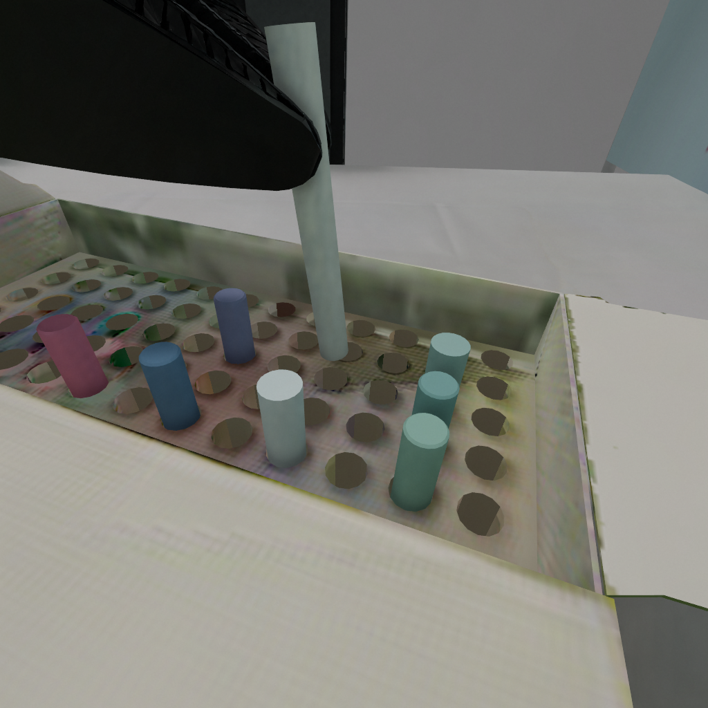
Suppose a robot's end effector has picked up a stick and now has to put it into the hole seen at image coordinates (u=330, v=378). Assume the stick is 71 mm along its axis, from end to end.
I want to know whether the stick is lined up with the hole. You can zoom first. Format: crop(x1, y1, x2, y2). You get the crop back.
crop(250, 230, 440, 420)
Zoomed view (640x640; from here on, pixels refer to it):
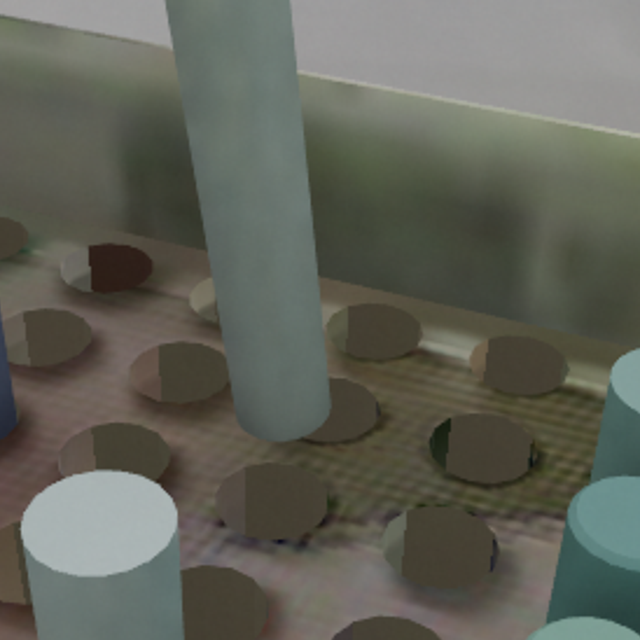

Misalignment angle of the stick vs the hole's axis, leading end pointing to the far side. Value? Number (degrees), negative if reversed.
0

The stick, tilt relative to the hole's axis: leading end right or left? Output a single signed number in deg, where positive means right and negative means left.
7

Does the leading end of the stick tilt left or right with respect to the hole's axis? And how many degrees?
Right, 7°

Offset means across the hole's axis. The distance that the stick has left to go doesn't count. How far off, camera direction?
9.6 mm too far from the camera.

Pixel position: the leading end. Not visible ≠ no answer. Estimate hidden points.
[284, 414]

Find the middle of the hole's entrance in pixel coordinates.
[272, 500]

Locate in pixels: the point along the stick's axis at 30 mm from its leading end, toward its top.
[237, 74]

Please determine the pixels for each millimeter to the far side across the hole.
8.7

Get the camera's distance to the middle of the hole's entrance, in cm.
10.3 cm

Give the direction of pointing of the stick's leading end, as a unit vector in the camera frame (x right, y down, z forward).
[0.07, 0.78, 0.63]

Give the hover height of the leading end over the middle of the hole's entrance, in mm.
0.8 mm

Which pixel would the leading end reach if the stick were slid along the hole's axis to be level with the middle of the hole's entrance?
[283, 422]

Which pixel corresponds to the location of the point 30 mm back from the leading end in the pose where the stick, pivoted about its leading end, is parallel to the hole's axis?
[287, 72]
